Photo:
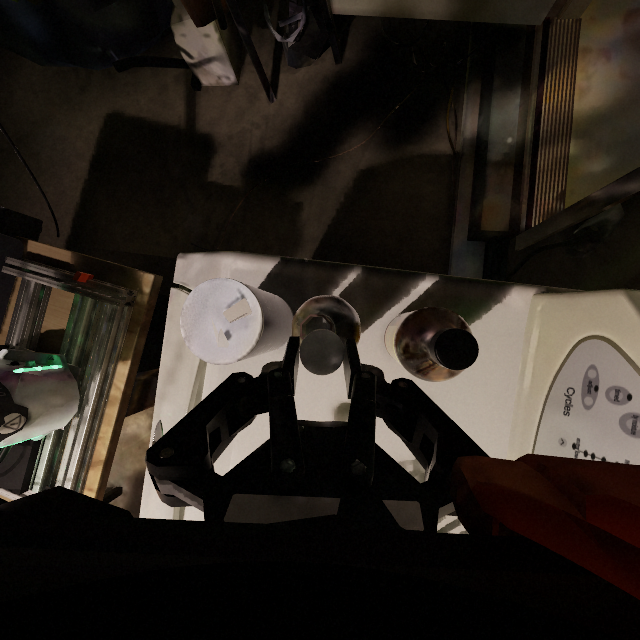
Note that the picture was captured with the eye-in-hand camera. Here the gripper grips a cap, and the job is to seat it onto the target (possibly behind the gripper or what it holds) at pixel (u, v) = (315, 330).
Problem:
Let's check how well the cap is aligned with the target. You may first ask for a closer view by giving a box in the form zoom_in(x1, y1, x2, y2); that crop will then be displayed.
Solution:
zoom_in(260, 280, 390, 410)
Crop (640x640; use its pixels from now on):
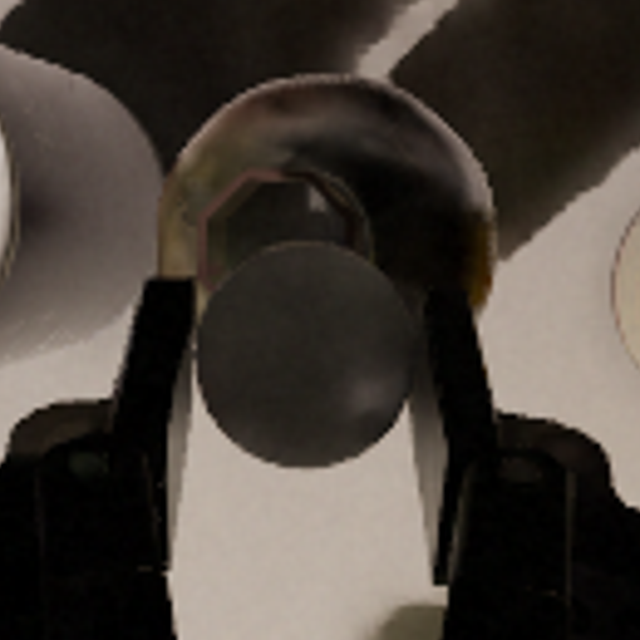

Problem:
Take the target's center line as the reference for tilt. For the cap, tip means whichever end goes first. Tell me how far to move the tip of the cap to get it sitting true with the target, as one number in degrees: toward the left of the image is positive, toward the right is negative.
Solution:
-9.1°

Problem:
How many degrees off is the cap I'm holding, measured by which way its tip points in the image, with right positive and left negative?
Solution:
-9.1°

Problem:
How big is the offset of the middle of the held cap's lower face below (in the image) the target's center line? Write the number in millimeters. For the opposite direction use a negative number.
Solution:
14.0

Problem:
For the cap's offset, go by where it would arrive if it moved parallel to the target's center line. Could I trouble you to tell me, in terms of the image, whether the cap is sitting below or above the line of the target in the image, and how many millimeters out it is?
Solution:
Below, 14.0 mm

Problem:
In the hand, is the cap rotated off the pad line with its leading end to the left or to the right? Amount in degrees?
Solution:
0.5° left

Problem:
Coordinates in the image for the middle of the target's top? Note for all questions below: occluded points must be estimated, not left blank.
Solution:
(275, 248)

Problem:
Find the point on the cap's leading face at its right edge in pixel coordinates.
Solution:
(409, 345)

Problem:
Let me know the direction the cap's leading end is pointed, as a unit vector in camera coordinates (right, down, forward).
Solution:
[-0.03, 0.02, 1.00]

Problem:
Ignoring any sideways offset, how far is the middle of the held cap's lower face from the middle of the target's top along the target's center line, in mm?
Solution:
Unclear when looking along the axis: probably 2 to 24 mm. A side view would help.

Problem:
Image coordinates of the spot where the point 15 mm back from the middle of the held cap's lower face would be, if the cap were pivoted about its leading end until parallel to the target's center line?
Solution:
(289, 354)

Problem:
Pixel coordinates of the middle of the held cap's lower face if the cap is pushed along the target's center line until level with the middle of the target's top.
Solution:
(308, 342)
